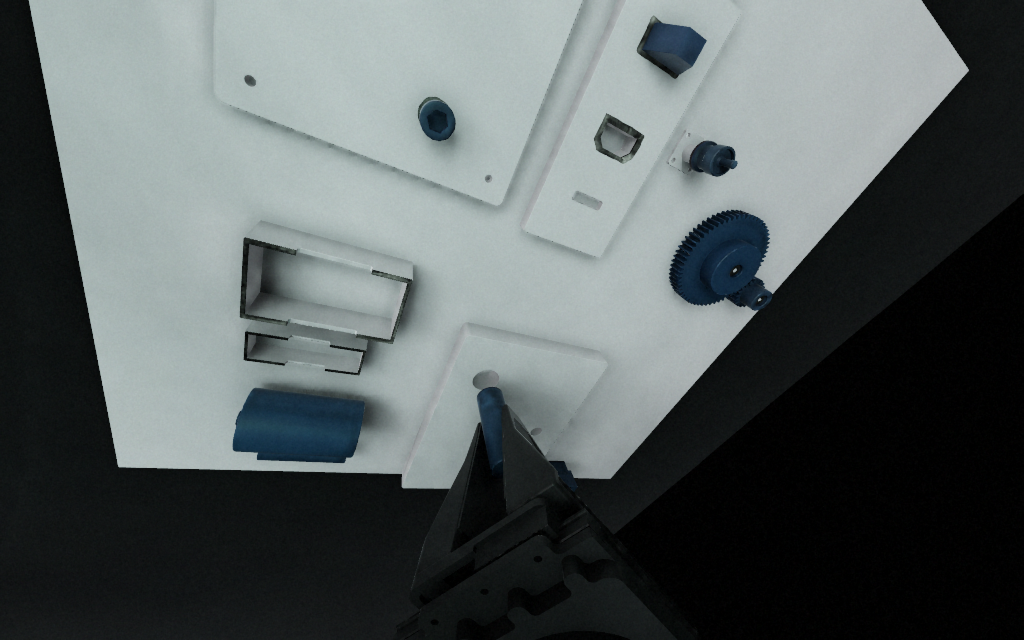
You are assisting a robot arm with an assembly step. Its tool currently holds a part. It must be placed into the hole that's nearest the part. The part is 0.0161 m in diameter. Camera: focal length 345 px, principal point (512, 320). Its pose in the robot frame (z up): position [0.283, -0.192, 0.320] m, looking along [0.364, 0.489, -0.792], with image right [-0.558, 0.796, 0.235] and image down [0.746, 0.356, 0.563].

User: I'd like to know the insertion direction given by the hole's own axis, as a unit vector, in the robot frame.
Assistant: [0.00, 0.00, -1.00]
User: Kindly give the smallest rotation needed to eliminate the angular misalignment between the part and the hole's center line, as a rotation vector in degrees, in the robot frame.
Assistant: [-2, 2, 0]
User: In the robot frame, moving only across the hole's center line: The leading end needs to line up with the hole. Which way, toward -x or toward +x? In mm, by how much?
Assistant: +x, 1 mm
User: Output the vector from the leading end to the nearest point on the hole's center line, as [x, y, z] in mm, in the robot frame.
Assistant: [1.1, 1.2, 0.0]
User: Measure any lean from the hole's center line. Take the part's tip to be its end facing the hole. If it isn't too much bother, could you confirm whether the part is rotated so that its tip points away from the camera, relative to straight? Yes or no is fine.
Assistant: Yes
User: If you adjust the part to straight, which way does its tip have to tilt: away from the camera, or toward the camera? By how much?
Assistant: Toward the camera, 2.3 degrees
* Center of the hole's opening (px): (486, 380)
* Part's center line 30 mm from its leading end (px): (499, 436)
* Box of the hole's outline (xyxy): [472, 370, 499, 390]
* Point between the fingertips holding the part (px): (499, 420)
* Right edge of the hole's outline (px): (499, 376)
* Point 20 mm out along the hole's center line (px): (491, 403)
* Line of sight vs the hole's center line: 45.7°
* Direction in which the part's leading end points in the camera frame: [-0.23, -0.53, 0.82]
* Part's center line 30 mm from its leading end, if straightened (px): (500, 437)
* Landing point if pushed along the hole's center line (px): (485, 378)
